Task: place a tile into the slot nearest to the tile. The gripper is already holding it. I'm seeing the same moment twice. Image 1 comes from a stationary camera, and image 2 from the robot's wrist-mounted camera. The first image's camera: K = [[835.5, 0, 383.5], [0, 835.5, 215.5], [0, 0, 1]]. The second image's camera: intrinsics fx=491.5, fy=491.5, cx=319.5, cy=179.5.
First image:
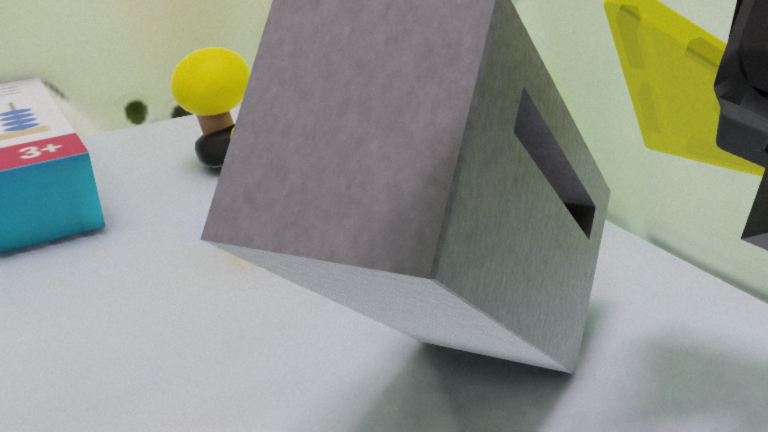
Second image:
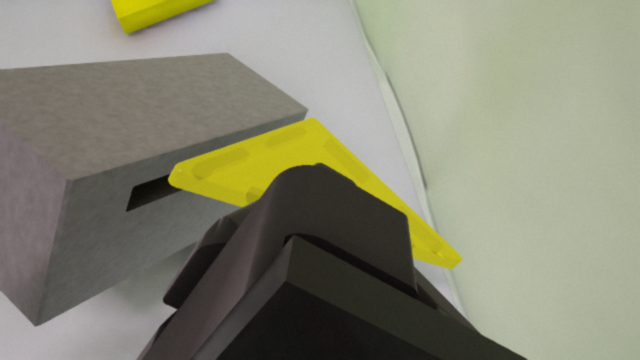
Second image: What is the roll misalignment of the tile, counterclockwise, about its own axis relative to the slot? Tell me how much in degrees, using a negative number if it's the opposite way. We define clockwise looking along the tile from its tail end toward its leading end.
-1
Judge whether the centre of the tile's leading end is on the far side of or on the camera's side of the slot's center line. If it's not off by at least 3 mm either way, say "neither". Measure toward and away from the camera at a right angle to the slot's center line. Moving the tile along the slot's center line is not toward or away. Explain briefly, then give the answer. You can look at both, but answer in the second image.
The second image: leading end at (253, 141), slot at (217, 167)
The first image: leading end at (630, 76), slot at (561, 175)
Let g be the gap along the axis, d the offset away from the second image's camera, and s the offset downward in the second image
s ≈ -13.5 mm
In the second image it looks 3.5 mm out along the axis: 0.9 g + 0.43 d + 0.02 s = 3.5
In the first image it looks -23.2 mm across the axis (down is positive): 0.79 d + 0.62 s = -23.2
Solving: g = 13.2 mm, d = -18.8 mm
Answer: camera's side
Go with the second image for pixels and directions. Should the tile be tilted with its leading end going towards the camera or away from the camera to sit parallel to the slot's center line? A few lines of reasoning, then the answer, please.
Leading end at (253, 141)
10 mm back along its center line: (276, 164)
If it were straight, that would be at (278, 160)
The difference has a component of 1.2 px away from the camera
At about 1.18 px/mm, that's 1.2 / 1.18 = 1.0 mm
Its tail end leans asin(1.0 / 10) = 6° that way, so its leading end points towards the camera
Answer: away
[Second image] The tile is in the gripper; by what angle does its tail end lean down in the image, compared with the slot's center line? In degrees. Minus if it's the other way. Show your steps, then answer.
Leading end at (253, 141)
10 mm back along its center line: (276, 164)
If it were straight, that would be at (278, 160)
The difference has a component of 4.2 px down in the image
At about 3.37 px/mm, that's 4.2 / 3.37 = 1.2 mm
Its tail end leans asin(1.2 / 10) = 7° that way, so its leading end points up in the image
Answer: 7
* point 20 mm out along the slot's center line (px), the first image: (650, 184)
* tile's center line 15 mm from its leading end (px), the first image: (699, 91)
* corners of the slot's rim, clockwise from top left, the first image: (523, 85), (595, 206), (589, 240), (513, 131)
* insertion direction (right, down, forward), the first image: [-0.88, -0.12, 0.45]
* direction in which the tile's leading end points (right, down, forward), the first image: [-0.84, -0.28, 0.47]
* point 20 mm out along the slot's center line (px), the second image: (260, 201)
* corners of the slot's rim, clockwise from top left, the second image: (133, 186), (282, 135), (273, 153), (125, 212)
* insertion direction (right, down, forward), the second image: [-0.78, -0.57, 0.26]
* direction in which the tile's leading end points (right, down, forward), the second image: [-0.71, -0.69, 0.16]
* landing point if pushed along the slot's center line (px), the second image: (222, 118)
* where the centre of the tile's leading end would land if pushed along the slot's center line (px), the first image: (572, 74)
